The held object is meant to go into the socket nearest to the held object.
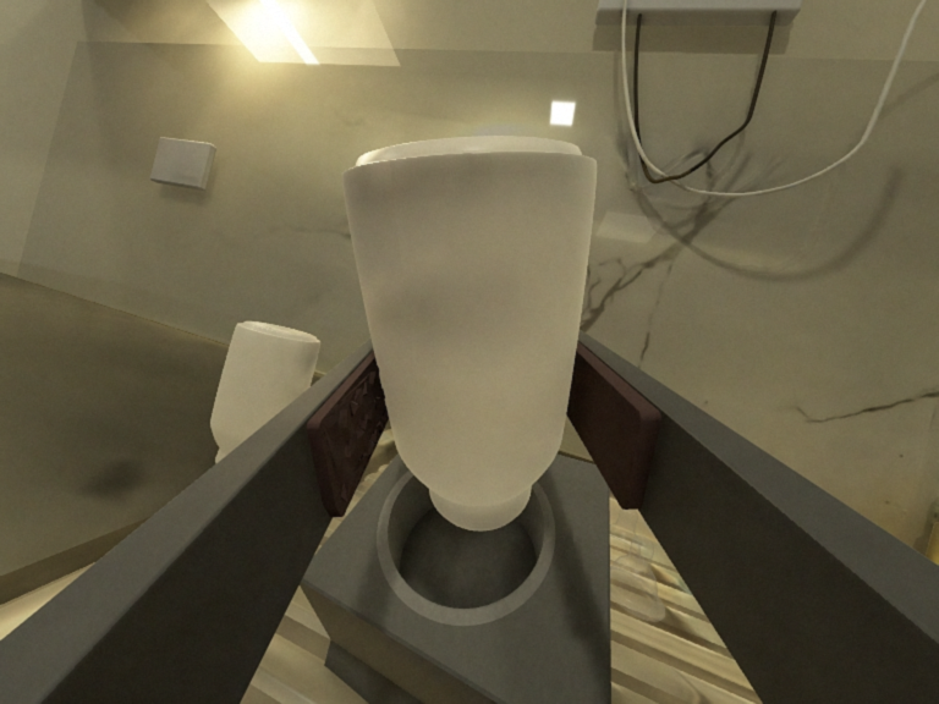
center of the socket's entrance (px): [466, 513]
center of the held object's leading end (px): [479, 483]
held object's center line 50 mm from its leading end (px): [475, 365]
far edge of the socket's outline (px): [465, 454]
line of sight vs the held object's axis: 39 degrees
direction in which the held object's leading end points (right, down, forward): [0.04, 0.89, 0.45]
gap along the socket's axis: 6.5 mm
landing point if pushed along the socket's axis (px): [480, 494]
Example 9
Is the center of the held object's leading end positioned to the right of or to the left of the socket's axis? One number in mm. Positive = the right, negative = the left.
5.4
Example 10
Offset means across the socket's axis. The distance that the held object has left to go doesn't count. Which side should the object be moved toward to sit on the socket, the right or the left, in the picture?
left
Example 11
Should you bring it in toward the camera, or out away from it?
In toward the camera
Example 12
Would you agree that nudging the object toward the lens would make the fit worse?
No
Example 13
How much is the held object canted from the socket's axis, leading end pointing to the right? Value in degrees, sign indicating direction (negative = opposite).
1
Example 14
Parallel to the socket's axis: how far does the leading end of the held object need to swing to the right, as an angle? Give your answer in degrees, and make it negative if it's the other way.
-1
